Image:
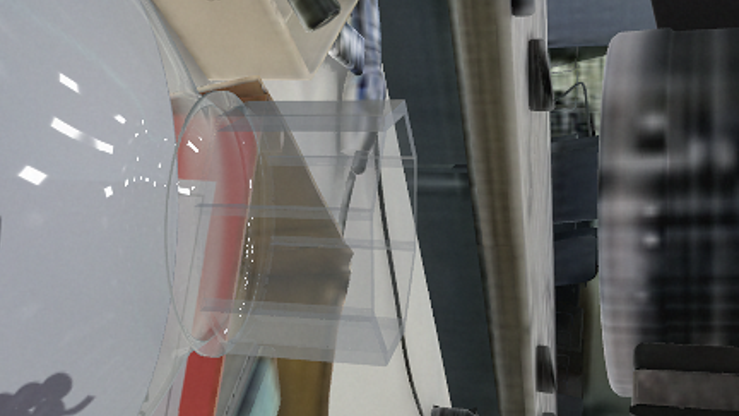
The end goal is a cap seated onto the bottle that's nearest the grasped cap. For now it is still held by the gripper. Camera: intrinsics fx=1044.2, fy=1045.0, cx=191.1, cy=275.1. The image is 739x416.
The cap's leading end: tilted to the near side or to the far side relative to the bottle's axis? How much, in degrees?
far side, 5 degrees

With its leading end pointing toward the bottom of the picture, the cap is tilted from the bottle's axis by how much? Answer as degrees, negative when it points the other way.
3

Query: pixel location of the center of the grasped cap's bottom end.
[616, 216]

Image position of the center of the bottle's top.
[397, 232]

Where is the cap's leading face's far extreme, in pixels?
[630, 217]

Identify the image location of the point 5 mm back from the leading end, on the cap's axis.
[678, 215]

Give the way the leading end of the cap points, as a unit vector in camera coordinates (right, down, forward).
[-0.89, 0.00, 0.45]

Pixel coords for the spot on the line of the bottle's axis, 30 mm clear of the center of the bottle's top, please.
[737, 243]

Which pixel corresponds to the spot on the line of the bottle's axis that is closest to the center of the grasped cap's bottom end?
[614, 239]

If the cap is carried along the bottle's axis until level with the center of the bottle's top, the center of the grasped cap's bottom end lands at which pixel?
[391, 211]
